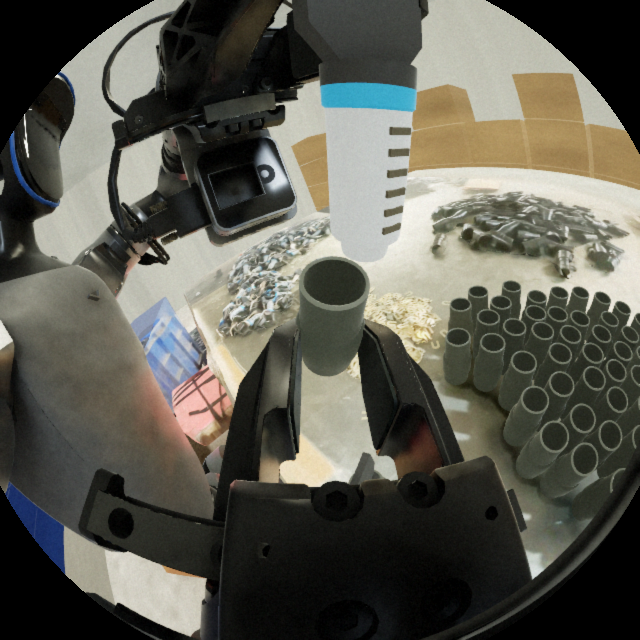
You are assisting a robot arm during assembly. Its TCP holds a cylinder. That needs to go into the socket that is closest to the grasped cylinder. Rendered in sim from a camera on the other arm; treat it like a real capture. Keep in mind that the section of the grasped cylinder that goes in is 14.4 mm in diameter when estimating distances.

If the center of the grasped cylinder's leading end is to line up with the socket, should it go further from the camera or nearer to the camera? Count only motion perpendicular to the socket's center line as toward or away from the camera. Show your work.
Leading end at [364, 249], socket at [335, 279]
Gap along the axis ≈ 17.6 mm
Pushed straight in, it lands at [353, 297]
Its miss has a component of 15.3 px nearer to the camera
Scale that way ≈ 2.67 px/mm
Offset = 15.3 / 2.67 = 5.7 mm
Answer: further
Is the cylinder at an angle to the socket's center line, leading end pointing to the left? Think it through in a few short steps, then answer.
Leading end at [364, 249]
30 mm back along its center line: [368, 107]
If it were straight, that would be at [389, 111]
The difference has a component of 20.3 px to the left
At about 6.27 px/mm, that's 20.3 / 6.27 = 3.2 mm
Its rear end leans asin(3.2 / 30) = 6° that way, so its leading end points to the right
Answer: no
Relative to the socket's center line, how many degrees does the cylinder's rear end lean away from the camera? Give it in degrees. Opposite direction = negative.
6
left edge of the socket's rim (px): [303, 274]
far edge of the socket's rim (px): [339, 258]
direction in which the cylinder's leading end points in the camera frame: [0.06, 0.65, 0.76]
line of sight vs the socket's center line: 43°
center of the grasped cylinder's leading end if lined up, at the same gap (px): [340, 230]
